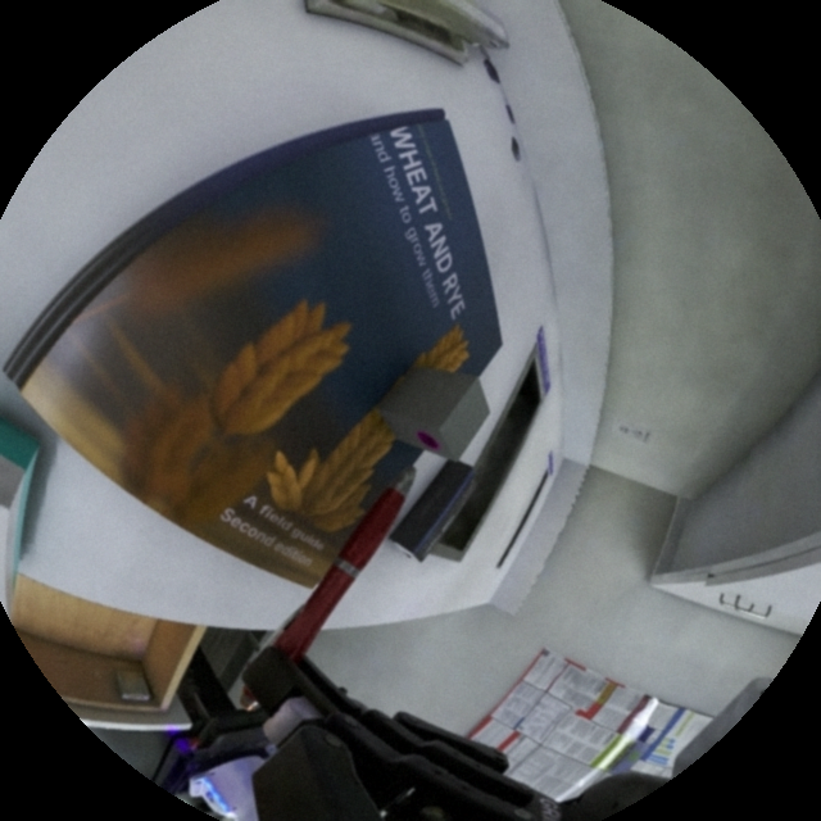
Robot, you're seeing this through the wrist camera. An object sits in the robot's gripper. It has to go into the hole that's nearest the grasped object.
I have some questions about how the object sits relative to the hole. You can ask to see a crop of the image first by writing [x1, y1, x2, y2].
[330, 390, 470, 530]
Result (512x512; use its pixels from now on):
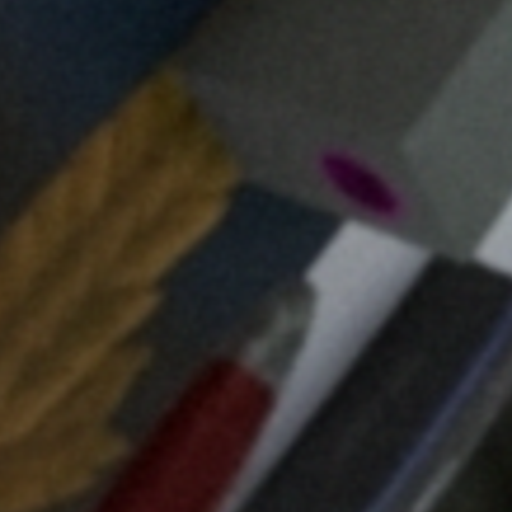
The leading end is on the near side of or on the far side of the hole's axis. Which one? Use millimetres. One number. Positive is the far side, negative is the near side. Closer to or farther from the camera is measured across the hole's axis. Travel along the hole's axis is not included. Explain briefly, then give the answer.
Leading end at (305, 285), hole at (360, 185)
Gap along the axis ≈ 15.4 mm
Pushed straight in, it lands at (373, 195)
Its miss has a component of 0.0 px to the far side
Scale that way ≈ 2.7 px/mm
Offset = 0.0 / 2.7 = 0.0 mm
Answer: 0.0
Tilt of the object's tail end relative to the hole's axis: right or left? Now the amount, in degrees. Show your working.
Leading end at (305, 285)
30 mm back along its center line: (179, 477)
If it were straight, that would be at (161, 471)
The difference has a component of 17.1 px right
At about 8.35 px/mm, that's 17.1 / 8.35 = 2.0 mm
Its tail end leans asin(2.0 / 30) = 4° that way, so its leading end points left
Answer: 4° right
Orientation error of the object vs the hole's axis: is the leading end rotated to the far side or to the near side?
far side
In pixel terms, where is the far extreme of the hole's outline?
(351, 197)
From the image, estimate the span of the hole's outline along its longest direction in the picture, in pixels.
86
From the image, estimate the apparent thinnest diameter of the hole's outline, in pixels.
31
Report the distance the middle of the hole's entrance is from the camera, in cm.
15.1 cm
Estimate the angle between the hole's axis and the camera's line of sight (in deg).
69
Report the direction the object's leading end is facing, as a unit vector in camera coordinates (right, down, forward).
[0.50, -0.68, 0.54]
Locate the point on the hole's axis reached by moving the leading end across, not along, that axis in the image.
(292, 275)
